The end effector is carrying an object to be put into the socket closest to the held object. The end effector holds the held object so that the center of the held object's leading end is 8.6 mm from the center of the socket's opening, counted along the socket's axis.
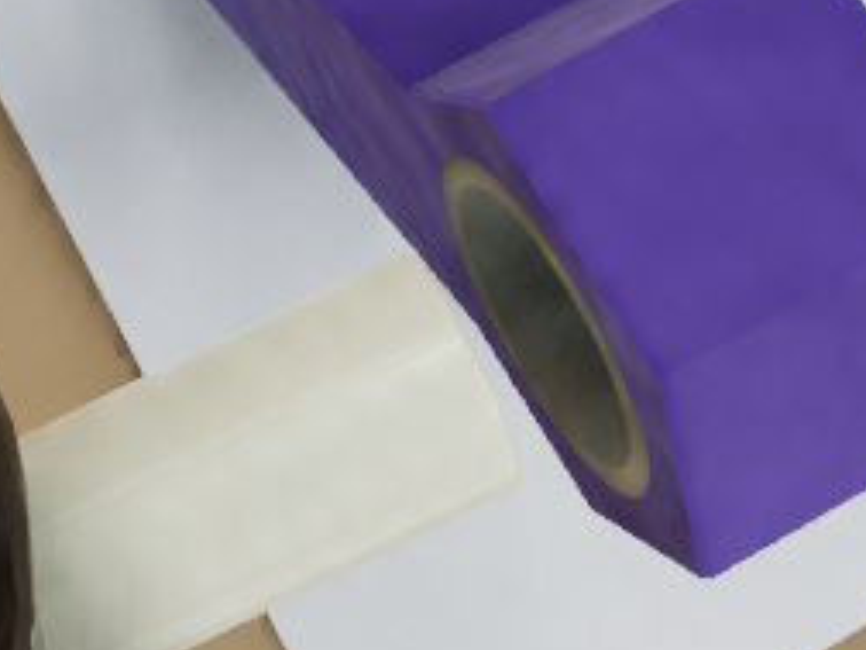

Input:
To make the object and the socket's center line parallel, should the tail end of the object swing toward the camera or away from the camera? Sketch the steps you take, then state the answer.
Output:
If it were straight, the object would be seen about 79° from end-on
It's seen about 83° from end-on
Its tail end leans 83 - 79 = 4° away from the camera, so its leading end points toward the camera
=> toward

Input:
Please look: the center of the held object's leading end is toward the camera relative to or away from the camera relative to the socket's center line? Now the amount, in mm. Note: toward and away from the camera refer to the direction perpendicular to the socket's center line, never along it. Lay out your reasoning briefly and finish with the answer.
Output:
Leading end at (464, 367), socket at (542, 327)
Gap along the axis ≈ 8.6 mm
Pushed straight in, it lands at (590, 297)
Its miss has a component of 56.8 px toward the camera
Scale that way ≈ 4.01 px/mm
Offset = 56.8 / 4.01 = 14.2 mm
=> 14.2 mm toward

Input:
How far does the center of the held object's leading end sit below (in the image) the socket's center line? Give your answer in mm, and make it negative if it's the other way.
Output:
-0.2

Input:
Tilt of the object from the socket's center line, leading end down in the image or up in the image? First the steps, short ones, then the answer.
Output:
Leading end at (464, 367)
20 mm back along its center line: (153, 518)
If it were straight, that would be at (162, 535)
The difference has a component of 18.7 px up in the image
At about 17.46 px/mm, that's 18.7 / 17.46 = 1.1 mm
Its tail end leans asin(1.1 / 20) = 3° that way, so its leading end points down in the image
=> down
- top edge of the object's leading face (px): (406, 249)
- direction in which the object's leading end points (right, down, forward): [0.90, -0.44, 0.04]
